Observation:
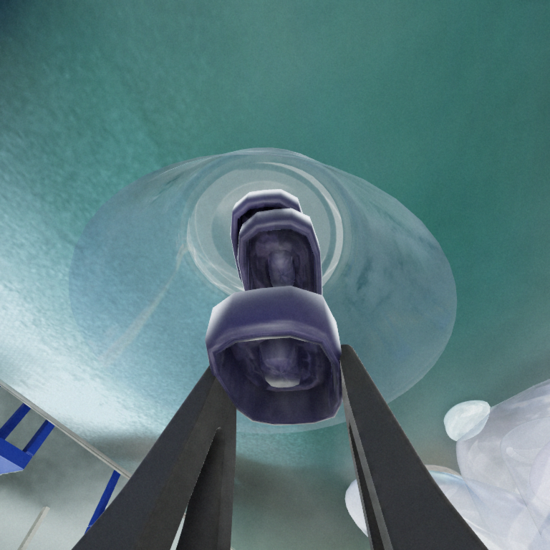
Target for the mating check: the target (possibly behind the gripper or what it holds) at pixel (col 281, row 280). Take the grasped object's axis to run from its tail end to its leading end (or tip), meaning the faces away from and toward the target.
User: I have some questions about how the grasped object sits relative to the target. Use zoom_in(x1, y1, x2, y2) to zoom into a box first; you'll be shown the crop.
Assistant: zoom_in(130, 130, 420, 420)
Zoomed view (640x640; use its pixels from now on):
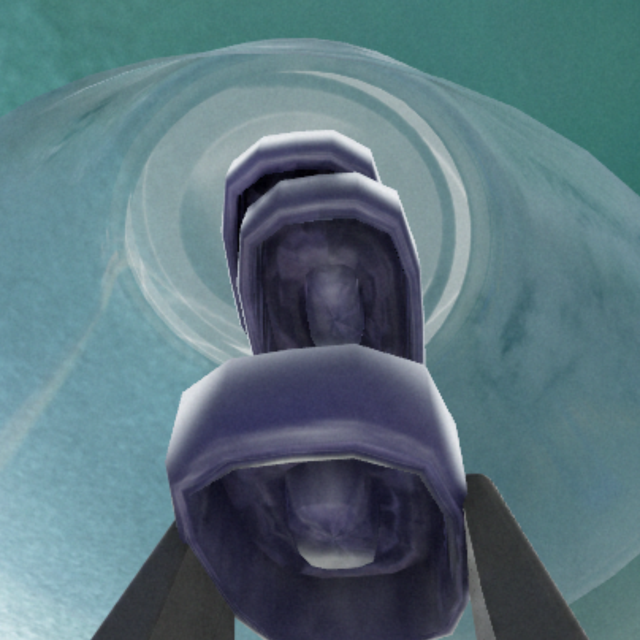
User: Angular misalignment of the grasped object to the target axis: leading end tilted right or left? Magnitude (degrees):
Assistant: Left, 1°
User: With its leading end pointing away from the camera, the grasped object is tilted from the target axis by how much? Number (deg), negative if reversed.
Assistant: -10
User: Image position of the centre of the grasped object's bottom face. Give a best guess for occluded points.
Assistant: (334, 474)
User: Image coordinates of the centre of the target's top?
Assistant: (334, 331)
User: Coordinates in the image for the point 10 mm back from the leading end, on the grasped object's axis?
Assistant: (333, 546)
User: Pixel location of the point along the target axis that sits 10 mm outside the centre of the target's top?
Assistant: (333, 365)
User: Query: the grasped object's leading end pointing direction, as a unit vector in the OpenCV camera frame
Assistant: [0.02, -0.66, 0.75]
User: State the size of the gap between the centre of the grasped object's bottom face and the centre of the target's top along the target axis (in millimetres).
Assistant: 33.6 mm
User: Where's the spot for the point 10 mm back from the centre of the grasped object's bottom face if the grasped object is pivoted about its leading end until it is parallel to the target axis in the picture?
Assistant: (332, 538)
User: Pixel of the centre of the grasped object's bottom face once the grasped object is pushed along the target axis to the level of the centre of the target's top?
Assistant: (336, 333)
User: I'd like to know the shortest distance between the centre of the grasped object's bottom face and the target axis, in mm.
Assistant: 0.6 mm
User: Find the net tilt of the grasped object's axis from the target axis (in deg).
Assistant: 10°
